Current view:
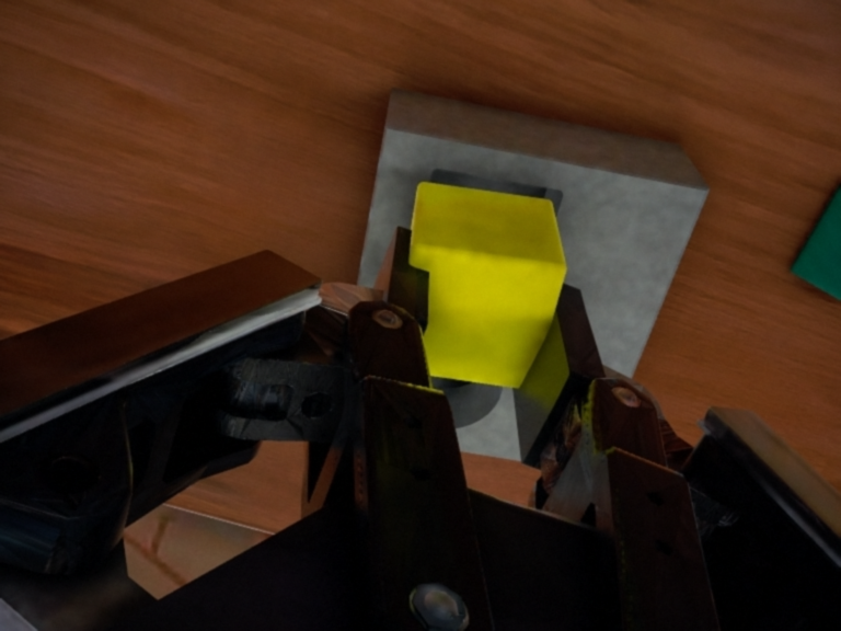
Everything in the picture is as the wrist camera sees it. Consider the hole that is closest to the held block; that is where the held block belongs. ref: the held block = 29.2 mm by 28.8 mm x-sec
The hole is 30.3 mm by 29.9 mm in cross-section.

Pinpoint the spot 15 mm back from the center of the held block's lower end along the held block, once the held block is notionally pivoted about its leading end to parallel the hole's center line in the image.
(476, 282)
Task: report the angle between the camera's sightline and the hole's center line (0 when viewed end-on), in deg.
27
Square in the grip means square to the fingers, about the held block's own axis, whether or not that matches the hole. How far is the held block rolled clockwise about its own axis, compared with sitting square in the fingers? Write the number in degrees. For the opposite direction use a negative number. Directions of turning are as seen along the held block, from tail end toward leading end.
-11
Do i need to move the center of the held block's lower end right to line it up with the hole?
Yes
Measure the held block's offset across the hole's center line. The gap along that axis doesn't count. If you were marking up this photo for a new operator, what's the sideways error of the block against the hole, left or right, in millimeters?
Left, 2.3 mm
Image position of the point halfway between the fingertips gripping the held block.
(470, 296)
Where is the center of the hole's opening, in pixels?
(483, 238)
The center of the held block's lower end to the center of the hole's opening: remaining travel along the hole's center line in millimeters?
8.9 mm
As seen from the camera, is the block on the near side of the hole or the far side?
near
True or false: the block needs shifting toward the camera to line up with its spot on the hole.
False
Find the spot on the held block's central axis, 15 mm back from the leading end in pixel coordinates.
(474, 282)
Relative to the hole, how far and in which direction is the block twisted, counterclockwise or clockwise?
It's twisted 2° counterclockwise.
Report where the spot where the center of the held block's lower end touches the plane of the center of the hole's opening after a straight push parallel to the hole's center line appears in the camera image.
(472, 230)
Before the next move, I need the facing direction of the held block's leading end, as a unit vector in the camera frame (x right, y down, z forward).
[0.04, -0.53, 0.84]
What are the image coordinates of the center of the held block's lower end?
(473, 248)
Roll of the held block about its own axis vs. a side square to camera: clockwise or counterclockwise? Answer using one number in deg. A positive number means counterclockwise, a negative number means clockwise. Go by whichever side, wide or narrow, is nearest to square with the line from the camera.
-12
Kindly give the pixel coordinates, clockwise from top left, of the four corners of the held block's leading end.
(418, 177), (553, 198), (523, 313), (400, 294)
